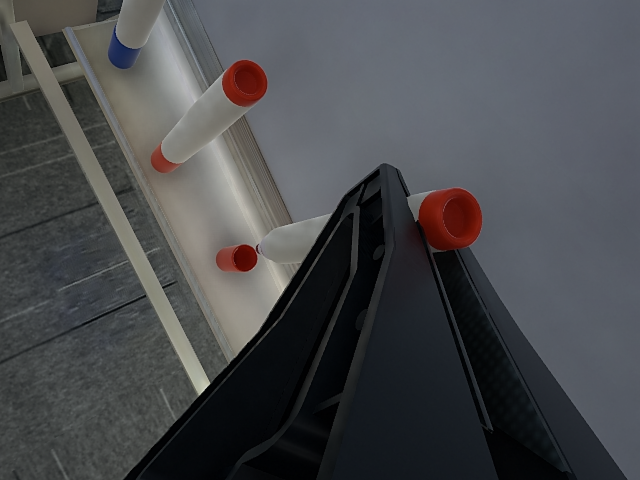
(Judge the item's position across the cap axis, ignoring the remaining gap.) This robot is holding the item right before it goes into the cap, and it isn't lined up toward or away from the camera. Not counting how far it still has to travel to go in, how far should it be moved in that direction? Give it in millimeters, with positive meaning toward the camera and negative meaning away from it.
-5.5 mm

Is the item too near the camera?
Yes

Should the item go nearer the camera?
No

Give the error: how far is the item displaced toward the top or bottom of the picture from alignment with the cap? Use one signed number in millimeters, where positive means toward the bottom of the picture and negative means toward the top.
-2.7 mm
